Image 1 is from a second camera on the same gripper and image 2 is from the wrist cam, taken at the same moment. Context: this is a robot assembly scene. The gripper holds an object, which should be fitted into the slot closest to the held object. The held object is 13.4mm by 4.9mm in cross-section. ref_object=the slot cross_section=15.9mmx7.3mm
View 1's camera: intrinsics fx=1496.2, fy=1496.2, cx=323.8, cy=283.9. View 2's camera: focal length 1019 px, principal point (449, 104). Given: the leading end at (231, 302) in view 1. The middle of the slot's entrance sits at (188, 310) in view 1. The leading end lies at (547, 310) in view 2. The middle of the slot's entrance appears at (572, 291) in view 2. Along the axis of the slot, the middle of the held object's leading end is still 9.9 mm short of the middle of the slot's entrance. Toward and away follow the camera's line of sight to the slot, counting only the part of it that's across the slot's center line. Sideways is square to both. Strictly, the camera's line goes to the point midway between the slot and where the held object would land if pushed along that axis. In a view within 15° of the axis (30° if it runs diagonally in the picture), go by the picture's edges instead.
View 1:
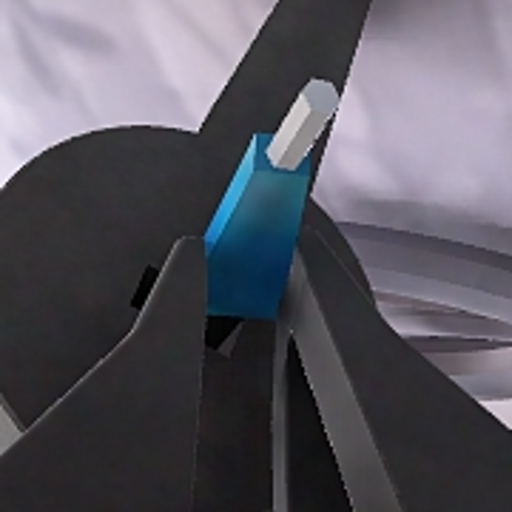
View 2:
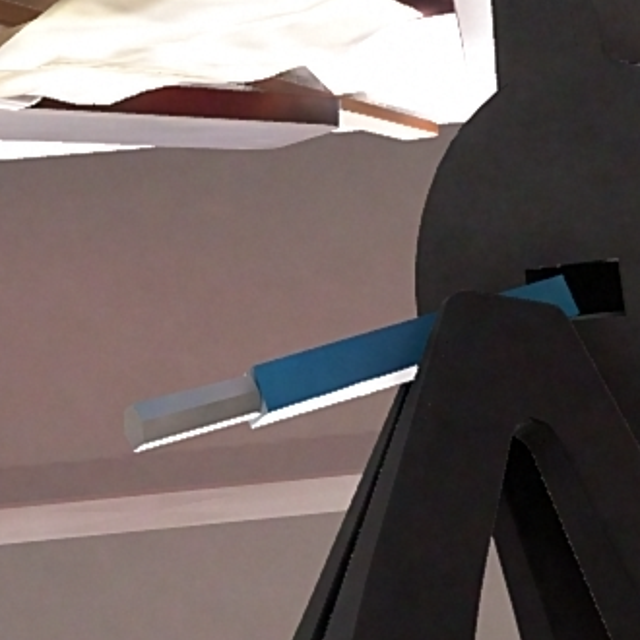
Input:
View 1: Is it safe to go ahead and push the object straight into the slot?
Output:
No. Tilt the object's rear end 8° right and 9° away from the camera, pivoting on its leading end. Twist it 17° clockwise, as seen from its rear end. Move the object 3.8 mm left and 1.0 mm away from the camera. Then slide it straight in.

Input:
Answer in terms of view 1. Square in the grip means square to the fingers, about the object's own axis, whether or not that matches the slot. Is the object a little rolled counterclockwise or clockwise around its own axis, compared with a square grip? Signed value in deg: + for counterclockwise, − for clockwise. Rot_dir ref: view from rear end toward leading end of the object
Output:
-1
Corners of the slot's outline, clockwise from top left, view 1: (148, 264), (245, 317), (228, 357), (128, 304)
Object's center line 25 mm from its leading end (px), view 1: (263, 216)
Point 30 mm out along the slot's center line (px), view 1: (269, 207)
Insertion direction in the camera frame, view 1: [-0.41, 0.45, 0.79]
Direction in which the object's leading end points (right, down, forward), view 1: [-0.21, 0.43, 0.88]
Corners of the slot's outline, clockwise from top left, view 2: (524, 269), (618, 257), (625, 315), (530, 322)
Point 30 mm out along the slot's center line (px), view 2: (407, 310)
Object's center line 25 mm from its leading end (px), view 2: (377, 360)
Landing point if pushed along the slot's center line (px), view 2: (596, 303)
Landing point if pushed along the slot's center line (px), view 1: (205, 332)

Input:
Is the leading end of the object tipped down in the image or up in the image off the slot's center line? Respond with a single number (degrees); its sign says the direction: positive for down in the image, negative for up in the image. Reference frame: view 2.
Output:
-7

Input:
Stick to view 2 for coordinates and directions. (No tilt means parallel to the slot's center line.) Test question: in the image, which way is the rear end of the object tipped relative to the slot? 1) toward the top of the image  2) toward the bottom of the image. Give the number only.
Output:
2
